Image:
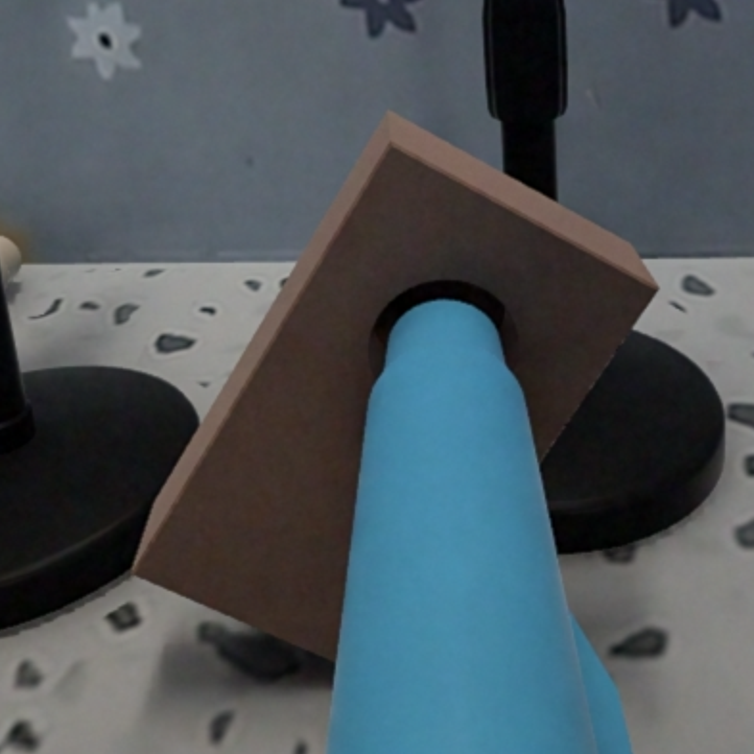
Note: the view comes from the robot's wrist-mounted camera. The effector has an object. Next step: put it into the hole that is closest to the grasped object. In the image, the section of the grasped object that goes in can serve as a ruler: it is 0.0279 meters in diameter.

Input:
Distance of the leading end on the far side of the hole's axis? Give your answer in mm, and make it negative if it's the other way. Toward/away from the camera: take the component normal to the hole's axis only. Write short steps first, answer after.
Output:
Leading end at (443, 344), hole at (444, 349)
Gap along the axis ≈ 1.2 mm
Pushed straight in, it lands at (443, 341)
Its miss has a component of 7.6 px closer to the camera
Scale that way ≈ 4.39 px/mm
Offset = 7.6 / 4.39 = 1.7 mm
Final answer: -1.7
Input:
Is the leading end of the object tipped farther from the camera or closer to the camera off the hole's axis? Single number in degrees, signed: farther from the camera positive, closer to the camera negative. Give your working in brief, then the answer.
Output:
Leading end at (443, 344)
50 mm back along its center line: (451, 527)
If it were straight, that would be at (468, 502)
The difference has a component of 23.4 px farther from the camera
At about 5.52 px/mm, that's 23.4 / 5.52 = 4.2 mm
Its tail end leans asin(4.2 / 50) = 5° that way, so its leading end points closer to the camera
Final answer: -5
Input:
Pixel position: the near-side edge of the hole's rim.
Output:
(433, 280)
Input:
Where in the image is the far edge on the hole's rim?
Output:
(454, 415)
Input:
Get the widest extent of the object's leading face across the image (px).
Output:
111
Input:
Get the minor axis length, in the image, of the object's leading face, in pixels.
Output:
95
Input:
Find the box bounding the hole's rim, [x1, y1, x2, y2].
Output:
[368, 279, 519, 416]
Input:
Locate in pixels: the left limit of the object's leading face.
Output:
(388, 351)
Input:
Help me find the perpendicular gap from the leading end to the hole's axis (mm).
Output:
1.7
